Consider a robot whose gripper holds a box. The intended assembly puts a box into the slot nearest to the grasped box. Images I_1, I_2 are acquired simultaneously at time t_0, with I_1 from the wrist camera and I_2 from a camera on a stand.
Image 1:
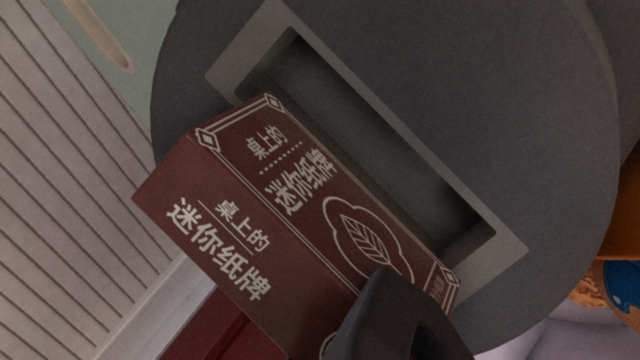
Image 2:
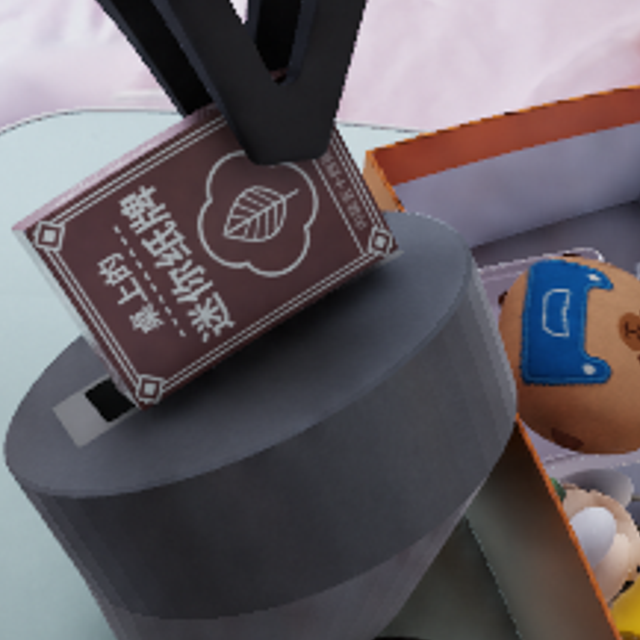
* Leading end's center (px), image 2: [258, 319]
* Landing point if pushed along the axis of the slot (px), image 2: [264, 330]

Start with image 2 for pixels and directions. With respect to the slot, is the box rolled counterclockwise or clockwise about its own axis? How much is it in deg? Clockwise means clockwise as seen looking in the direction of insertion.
Counterclockwise, 1°
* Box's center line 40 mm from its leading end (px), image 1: [278, 282]

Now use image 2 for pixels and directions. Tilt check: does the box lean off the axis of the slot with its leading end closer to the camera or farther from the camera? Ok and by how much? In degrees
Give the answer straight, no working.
Closer, 4°

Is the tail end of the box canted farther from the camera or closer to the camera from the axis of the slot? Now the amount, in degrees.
Farther, 4°

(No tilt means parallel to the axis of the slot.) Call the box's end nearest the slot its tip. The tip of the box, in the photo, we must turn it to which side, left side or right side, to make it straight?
left

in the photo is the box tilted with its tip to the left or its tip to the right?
right
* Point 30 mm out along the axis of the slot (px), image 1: [318, 212]
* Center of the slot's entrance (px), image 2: [223, 329]
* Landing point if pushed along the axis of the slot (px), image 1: [341, 207]
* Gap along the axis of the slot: 2.8 mm
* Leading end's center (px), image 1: [338, 211]

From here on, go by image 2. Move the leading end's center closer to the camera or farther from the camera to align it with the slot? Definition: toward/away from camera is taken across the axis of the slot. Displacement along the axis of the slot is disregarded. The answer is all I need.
Farther
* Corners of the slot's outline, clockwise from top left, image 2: [82, 393], [324, 249], [371, 266], [107, 423]

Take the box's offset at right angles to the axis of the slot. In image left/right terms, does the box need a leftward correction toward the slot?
Yes

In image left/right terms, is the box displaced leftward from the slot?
No
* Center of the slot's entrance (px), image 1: [361, 160]
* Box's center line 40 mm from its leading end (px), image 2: [155, 147]
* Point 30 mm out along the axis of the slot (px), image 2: [157, 207]
